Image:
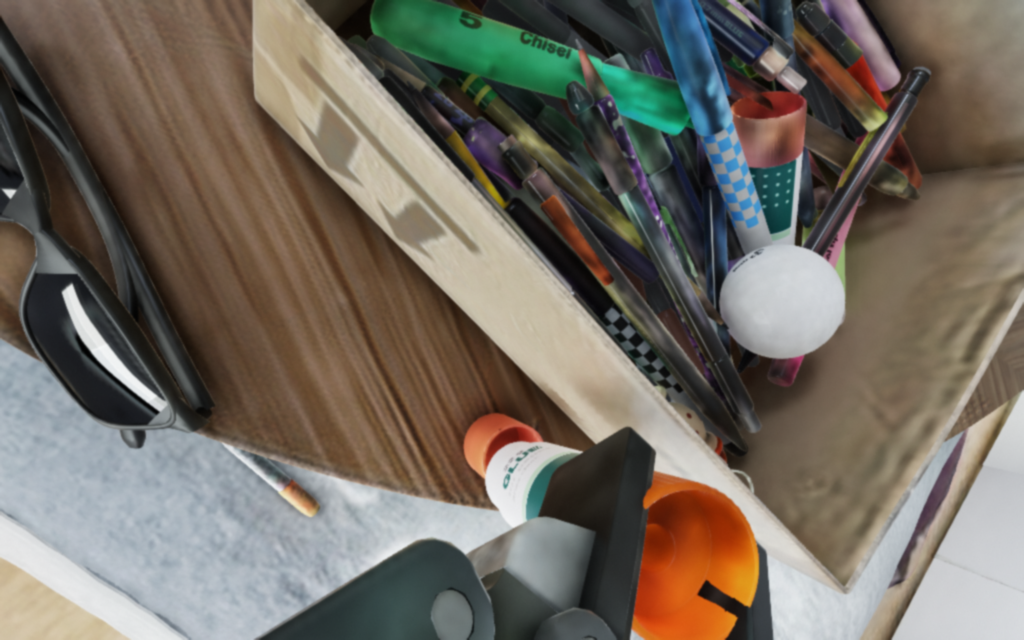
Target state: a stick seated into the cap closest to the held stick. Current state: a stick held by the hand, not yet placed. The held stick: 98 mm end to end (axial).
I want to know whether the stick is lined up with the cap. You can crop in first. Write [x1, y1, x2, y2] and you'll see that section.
[410, 360, 650, 600]
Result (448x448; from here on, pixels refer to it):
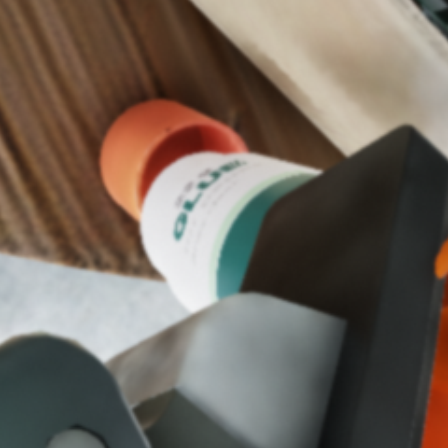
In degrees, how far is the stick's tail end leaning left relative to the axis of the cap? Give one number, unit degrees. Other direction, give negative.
7
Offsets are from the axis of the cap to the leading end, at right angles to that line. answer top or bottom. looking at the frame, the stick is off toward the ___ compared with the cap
top
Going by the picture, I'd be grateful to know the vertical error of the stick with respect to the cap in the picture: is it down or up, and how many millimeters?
Up, 2.8 mm
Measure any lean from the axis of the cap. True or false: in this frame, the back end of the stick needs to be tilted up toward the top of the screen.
False
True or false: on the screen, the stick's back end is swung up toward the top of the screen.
True
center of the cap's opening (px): (196, 183)
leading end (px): (206, 221)
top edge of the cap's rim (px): (196, 124)
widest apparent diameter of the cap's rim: 121 px
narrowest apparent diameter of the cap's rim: 104 px
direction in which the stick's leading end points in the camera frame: [-0.26, 0.12, 0.96]
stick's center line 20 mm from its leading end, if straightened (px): (257, 257)
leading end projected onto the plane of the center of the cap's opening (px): (143, 175)
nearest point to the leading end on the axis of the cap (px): (265, 229)
